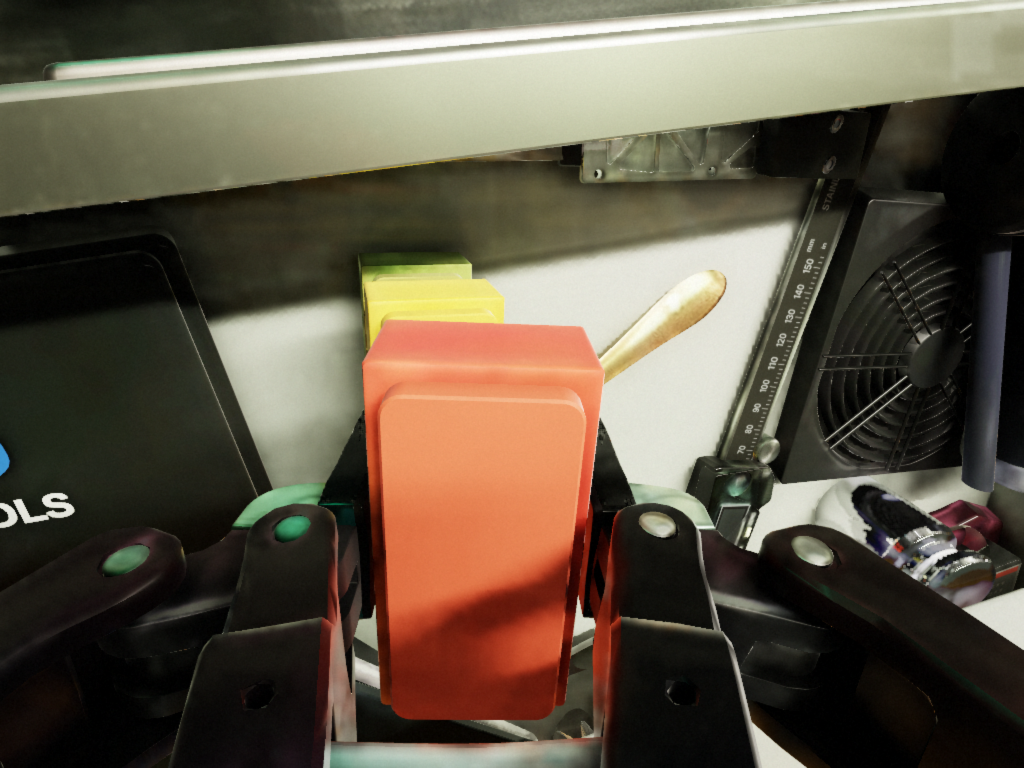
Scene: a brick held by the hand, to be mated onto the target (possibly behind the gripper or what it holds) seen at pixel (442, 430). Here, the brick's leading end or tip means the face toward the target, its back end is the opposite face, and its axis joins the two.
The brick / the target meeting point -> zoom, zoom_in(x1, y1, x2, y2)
zoom_in(160, 0, 790, 630)
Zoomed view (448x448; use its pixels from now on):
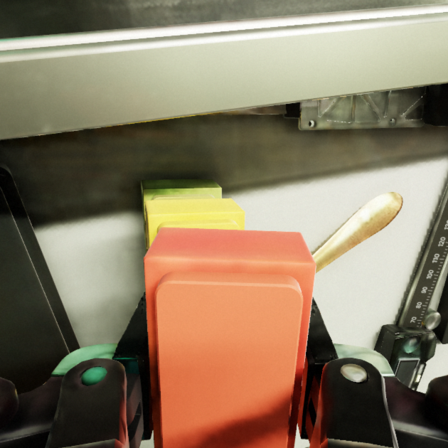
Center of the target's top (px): (201, 306)
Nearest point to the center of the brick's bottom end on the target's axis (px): (224, 373)
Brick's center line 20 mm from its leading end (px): (225, 401)
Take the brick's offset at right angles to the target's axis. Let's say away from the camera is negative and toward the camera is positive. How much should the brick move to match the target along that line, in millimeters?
-7.2 mm
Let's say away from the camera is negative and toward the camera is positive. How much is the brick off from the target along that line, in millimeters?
+7.2 mm
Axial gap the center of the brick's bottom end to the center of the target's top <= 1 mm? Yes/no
No
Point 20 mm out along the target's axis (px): (211, 336)
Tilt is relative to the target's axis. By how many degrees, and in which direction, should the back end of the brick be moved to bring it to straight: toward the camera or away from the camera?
4°, away from the camera
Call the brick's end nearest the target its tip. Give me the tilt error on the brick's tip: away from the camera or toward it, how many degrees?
Away from the camera, 4°
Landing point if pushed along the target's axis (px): (202, 285)
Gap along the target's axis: 38.6 mm
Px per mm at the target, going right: 2.9
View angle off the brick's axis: 34°
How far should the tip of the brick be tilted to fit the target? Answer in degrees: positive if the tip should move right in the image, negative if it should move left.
-13°
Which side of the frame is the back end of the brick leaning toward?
Left
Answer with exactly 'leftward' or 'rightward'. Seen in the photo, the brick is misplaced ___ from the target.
rightward
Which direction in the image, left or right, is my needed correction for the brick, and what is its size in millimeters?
Left, 3.0 mm
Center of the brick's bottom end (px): (227, 348)
